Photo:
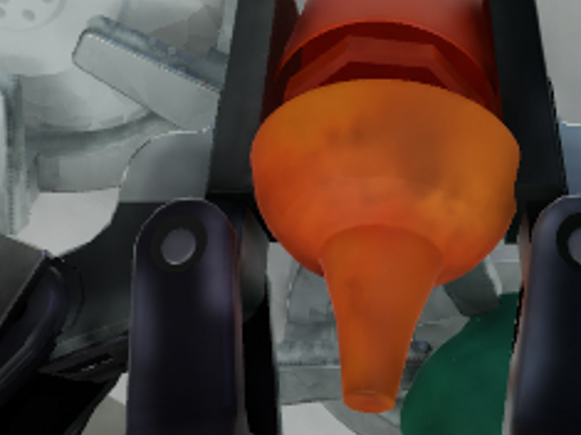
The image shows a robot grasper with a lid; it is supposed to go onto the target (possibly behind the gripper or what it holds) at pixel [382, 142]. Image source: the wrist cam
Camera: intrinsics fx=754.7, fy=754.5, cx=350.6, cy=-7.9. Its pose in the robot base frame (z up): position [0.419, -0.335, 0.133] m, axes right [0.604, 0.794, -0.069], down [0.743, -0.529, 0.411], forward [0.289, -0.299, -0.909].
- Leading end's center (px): [385, 168]
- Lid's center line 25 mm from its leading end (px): [382, 362]
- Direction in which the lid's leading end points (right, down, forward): [0.05, -0.64, 0.77]
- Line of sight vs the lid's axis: 53°
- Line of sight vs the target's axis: 36°
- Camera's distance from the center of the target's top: 10.6 cm
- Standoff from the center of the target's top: 5.4 mm
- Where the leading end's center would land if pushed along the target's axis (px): [386, 144]
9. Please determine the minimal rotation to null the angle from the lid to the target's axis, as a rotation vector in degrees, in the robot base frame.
[-9, -13, 0]
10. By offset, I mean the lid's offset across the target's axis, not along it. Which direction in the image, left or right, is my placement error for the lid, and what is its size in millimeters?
Right, 0.6 mm
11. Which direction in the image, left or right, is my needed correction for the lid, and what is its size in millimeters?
Left, 0.6 mm
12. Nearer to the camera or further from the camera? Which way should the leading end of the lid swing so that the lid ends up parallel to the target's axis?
Further
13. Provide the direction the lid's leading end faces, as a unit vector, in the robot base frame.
[-0.23, 0.15, -0.96]
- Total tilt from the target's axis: 16°
